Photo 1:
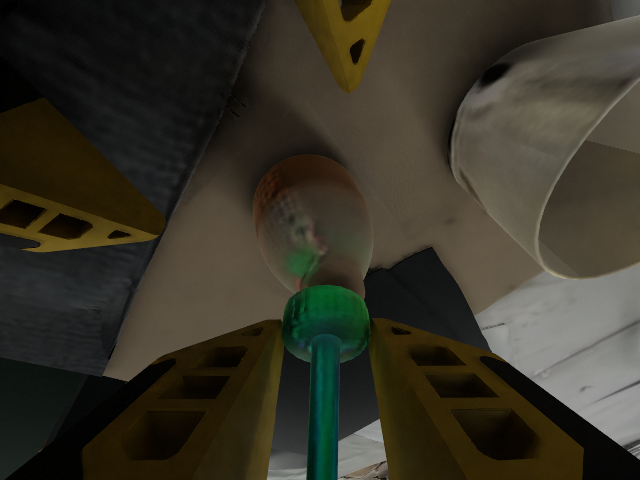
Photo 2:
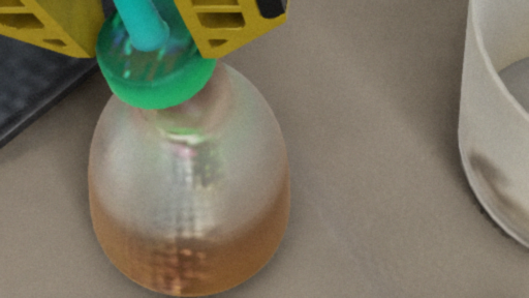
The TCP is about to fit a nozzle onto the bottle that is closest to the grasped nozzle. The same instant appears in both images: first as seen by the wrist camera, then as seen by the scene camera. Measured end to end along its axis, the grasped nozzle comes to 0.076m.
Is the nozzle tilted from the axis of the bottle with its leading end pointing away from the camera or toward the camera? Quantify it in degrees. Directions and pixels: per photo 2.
toward, 2°
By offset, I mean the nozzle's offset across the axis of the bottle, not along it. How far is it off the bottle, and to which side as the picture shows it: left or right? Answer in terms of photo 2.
5.6 mm to the left
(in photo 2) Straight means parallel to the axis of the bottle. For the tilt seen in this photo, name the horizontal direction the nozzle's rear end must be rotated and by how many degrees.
Right, 11°
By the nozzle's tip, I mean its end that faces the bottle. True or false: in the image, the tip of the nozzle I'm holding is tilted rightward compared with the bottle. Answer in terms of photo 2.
True
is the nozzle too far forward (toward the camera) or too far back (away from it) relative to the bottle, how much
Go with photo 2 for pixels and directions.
too far back, 1.6 mm
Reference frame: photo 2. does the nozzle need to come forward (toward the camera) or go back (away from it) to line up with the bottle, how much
forward, 1.6 mm
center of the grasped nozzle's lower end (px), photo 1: [325, 313]
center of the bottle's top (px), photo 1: [336, 299]
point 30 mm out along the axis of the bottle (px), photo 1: [358, 370]
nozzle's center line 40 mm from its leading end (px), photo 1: [326, 436]
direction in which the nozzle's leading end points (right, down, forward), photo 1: [0.01, -0.58, 0.82]
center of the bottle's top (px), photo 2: [183, 76]
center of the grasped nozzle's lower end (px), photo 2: [161, 61]
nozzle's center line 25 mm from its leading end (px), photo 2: [137, 7]
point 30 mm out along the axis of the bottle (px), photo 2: [178, 13]
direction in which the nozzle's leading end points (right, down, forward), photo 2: [0.16, 0.49, 0.86]
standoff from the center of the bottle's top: 6.1 mm
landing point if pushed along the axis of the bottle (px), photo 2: [162, 73]
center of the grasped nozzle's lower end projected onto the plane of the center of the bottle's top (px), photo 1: [322, 301]
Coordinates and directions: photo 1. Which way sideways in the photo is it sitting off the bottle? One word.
left
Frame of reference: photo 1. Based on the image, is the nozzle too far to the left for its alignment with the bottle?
Yes
